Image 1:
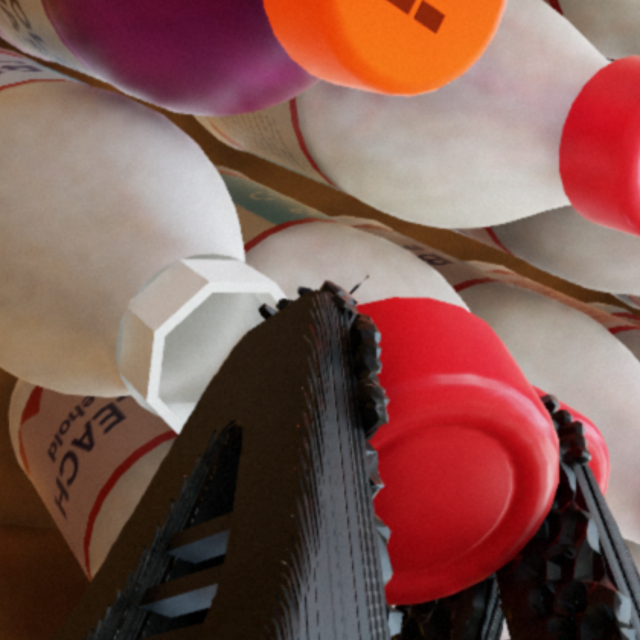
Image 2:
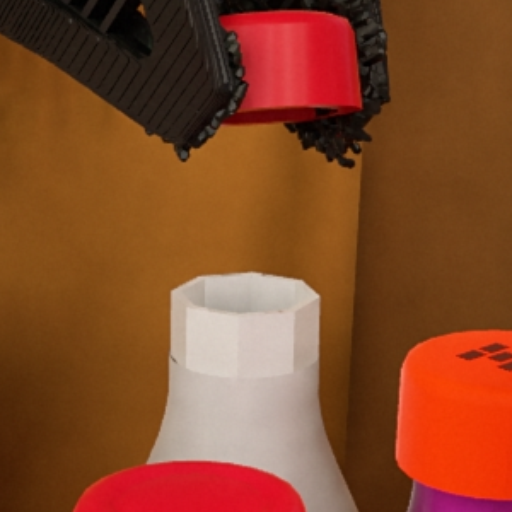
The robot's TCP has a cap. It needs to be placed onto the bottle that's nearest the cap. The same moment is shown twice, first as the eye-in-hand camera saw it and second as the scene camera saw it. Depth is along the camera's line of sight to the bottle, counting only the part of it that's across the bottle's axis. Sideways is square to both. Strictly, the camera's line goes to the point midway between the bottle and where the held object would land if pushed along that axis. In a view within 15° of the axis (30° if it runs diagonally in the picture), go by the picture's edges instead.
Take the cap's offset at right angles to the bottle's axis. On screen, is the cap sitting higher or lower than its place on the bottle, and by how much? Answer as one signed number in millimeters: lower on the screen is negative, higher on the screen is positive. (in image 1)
+6 mm
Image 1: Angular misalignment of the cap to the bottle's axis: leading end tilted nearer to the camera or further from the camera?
further
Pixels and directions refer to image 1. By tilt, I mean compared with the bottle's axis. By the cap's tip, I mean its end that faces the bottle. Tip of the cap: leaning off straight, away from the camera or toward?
Away
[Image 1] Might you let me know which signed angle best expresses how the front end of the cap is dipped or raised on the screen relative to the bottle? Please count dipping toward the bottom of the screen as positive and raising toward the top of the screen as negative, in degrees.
-18°
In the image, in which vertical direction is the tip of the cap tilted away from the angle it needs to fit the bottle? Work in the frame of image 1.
Up
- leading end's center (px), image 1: (386, 416)
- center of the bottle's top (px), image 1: (232, 364)
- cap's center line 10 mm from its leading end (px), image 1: (414, 474)
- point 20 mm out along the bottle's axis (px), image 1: (302, 423)
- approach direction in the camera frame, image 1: [-0.49, -0.29, 0.82]
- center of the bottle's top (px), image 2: (246, 293)
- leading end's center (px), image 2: (269, 116)
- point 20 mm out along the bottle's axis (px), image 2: (248, 175)
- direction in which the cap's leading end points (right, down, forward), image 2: [0.08, 1.00, -0.05]
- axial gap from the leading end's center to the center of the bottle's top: 31 mm
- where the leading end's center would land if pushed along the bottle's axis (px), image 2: (264, 304)
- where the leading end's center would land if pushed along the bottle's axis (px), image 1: (261, 325)
